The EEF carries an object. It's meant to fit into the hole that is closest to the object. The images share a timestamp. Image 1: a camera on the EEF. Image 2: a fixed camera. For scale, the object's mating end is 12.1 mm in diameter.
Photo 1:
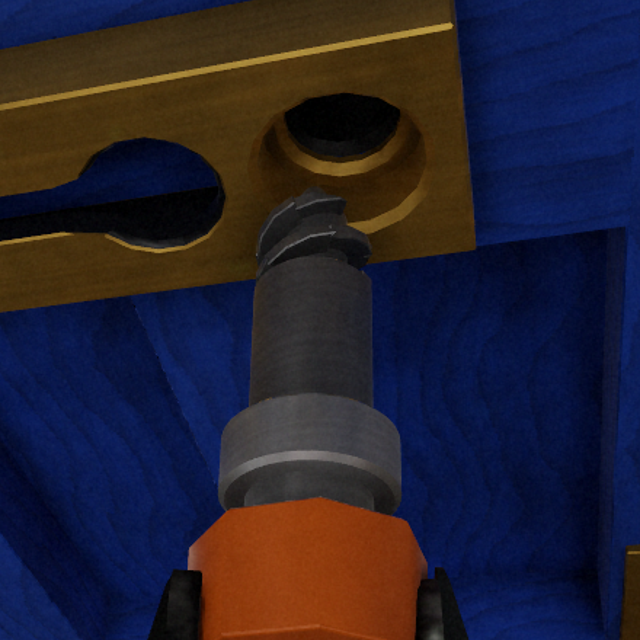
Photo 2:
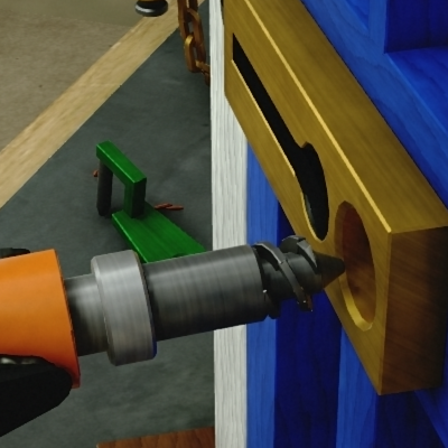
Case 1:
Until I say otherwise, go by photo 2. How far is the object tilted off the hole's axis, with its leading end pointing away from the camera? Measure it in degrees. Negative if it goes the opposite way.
-2
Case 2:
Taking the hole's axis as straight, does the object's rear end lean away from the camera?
Yes
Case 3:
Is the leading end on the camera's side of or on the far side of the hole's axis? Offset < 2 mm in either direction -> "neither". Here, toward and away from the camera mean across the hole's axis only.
Far side
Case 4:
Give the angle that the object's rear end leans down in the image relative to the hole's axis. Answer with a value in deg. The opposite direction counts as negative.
3
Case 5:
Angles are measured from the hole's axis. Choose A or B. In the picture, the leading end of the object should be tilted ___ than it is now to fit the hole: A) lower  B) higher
A
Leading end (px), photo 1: (314, 192)
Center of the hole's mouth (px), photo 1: (341, 166)
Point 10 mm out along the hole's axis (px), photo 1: (340, 235)
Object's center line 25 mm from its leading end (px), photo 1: (311, 385)
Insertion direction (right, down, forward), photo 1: [0.08, -0.85, 0.52]
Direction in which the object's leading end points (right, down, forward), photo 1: [0.06, -0.89, 0.46]
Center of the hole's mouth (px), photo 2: (356, 265)
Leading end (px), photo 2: (343, 265)
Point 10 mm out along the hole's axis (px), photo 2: (292, 274)
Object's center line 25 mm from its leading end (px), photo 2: (185, 295)
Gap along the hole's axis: 0.9 mm
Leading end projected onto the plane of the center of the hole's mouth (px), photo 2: (349, 264)
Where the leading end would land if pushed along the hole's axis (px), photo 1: (314, 186)
